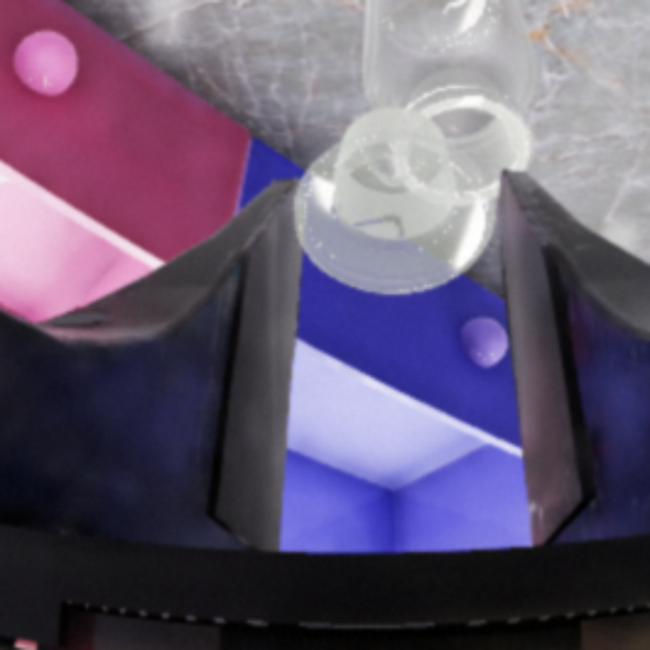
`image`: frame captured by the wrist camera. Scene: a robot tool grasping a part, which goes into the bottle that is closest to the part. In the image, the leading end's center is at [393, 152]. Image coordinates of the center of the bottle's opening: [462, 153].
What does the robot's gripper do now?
Swing the part's tail end 4.2° away from the viewer, pivoting on its leading end. Shift the part 15 mm to the right and 10 mm away from the viewer. Then guide it straight in.
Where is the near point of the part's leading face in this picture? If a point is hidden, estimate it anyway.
[388, 106]
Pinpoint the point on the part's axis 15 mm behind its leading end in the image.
[394, 195]
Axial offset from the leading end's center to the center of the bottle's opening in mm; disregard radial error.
10 mm
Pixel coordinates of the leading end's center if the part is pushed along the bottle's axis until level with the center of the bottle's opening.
[392, 124]
